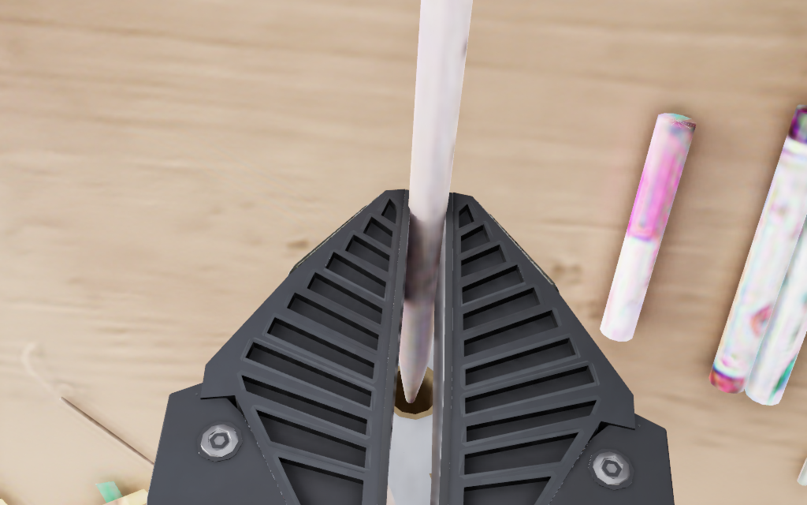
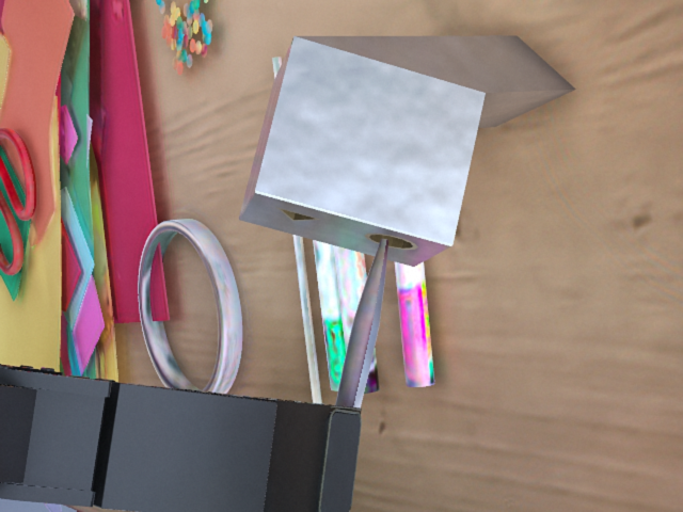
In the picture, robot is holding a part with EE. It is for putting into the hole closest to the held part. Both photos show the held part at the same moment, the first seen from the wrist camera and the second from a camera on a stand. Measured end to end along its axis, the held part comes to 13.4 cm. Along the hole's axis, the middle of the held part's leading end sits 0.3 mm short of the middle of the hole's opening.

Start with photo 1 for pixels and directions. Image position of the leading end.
(410, 399)

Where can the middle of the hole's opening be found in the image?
(412, 390)

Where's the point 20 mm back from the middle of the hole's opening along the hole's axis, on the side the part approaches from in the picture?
(418, 348)

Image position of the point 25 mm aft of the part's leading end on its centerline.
(415, 346)

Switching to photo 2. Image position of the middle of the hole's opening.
(391, 241)

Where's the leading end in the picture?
(384, 239)

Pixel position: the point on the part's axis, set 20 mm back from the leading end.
(368, 313)

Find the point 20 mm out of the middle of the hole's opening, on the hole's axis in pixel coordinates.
(374, 314)

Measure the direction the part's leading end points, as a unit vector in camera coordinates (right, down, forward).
[0.22, -0.95, 0.21]

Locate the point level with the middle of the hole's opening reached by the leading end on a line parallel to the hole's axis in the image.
(385, 238)

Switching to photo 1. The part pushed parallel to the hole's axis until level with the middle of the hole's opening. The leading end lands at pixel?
(410, 399)

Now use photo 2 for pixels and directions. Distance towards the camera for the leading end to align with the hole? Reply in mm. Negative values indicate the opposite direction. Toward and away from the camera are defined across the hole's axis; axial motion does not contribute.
-2

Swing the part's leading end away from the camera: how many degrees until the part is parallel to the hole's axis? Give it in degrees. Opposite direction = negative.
-1
